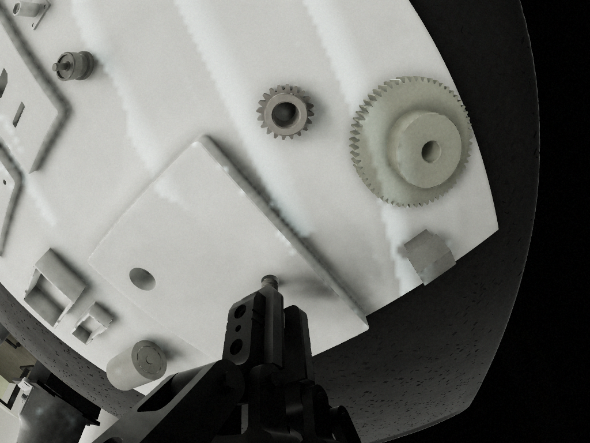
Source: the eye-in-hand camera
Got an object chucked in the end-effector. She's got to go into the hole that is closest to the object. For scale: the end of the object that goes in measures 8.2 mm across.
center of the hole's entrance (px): (270, 281)
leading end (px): (269, 283)
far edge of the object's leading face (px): (269, 289)
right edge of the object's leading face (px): (277, 283)
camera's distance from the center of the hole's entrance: 14.0 cm
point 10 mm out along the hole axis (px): (269, 295)
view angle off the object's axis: 44 deg
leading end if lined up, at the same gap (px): (270, 283)
